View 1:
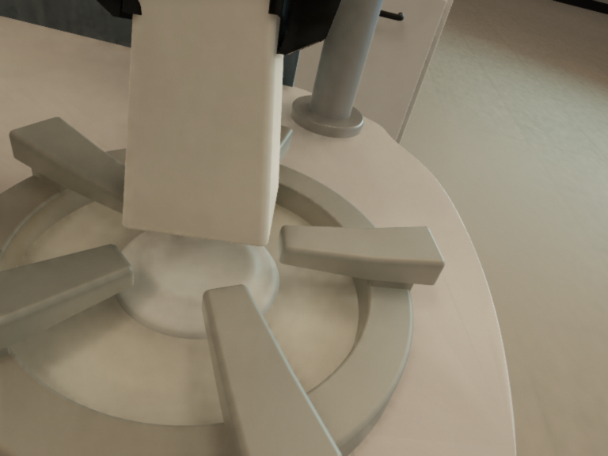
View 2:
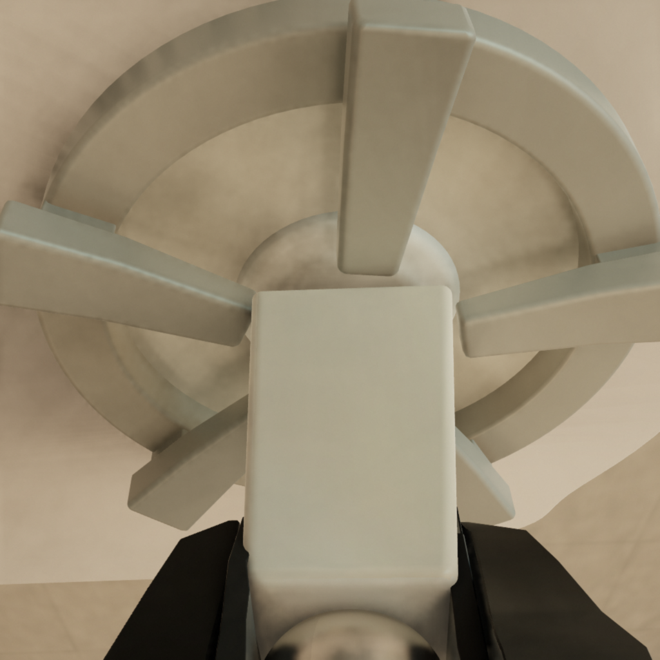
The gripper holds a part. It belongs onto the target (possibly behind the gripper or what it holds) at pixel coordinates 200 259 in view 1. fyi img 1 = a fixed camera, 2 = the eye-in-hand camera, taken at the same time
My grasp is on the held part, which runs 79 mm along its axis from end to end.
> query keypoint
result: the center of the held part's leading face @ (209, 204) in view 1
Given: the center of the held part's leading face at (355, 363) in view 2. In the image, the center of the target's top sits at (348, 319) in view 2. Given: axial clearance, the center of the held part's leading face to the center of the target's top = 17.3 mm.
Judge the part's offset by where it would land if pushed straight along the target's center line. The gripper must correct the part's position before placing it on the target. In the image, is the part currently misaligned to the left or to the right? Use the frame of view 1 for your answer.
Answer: To the right
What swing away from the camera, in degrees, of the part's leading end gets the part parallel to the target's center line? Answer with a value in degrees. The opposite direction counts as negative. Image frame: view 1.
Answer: 7.7
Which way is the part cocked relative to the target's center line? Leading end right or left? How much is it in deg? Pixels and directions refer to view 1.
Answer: 2.3 deg right
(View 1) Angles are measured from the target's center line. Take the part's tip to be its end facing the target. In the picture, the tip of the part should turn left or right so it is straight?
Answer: left
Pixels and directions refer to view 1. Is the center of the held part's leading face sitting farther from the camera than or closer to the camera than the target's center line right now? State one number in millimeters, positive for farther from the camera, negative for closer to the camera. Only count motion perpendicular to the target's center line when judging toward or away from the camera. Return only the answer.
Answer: 4.4
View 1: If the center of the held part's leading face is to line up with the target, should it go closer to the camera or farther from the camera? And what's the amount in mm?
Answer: 4.4 mm closer
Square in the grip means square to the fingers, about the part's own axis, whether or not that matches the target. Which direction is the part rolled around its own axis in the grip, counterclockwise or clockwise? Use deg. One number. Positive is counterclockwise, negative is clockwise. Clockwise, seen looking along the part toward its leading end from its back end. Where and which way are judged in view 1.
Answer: 0.8
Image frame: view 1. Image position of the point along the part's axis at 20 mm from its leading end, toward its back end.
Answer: (212, 136)
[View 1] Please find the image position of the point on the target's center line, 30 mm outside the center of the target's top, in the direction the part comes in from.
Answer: (207, 174)
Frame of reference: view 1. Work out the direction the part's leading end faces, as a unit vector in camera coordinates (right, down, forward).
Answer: [-0.14, 0.85, 0.51]
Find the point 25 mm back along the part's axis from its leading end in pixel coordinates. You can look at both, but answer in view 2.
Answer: (354, 458)
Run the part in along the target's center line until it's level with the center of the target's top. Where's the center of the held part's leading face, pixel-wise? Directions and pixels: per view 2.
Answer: (350, 303)
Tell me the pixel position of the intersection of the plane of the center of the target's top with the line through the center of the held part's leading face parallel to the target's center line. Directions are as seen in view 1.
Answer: (205, 249)
